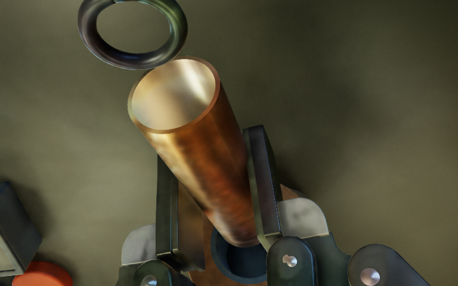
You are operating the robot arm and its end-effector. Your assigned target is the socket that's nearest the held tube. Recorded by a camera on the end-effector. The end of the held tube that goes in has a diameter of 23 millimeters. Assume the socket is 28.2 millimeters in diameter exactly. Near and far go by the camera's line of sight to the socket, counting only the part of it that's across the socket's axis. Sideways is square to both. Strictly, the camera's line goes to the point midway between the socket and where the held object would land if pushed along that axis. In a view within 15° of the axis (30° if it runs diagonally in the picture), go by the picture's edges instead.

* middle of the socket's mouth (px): (249, 241)
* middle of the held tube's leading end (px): (245, 219)
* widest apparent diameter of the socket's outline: 71 px
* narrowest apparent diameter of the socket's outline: 68 px
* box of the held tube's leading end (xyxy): [218, 193, 274, 247]
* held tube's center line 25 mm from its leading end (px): (231, 193)
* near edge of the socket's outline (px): (267, 272)
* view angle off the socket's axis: 17.0°
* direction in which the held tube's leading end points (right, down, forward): [0.24, 0.51, 0.82]
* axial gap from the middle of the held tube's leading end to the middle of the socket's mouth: 4.7 mm
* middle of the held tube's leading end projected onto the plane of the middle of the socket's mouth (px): (247, 222)
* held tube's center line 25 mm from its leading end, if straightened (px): (233, 197)
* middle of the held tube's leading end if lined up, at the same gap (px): (247, 238)

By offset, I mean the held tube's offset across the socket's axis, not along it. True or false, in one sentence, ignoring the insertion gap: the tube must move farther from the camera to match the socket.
False, it must not move farther from the camera.

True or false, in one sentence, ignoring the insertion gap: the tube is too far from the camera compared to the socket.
True, it is too far from the camera.

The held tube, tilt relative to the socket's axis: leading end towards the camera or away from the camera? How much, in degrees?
4.3° towards

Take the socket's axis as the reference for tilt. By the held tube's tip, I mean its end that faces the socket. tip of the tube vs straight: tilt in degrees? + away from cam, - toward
-4.3°

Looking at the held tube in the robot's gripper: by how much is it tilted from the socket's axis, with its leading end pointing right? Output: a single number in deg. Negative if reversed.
0.2

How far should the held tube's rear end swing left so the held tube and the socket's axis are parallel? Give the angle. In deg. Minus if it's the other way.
-0.2
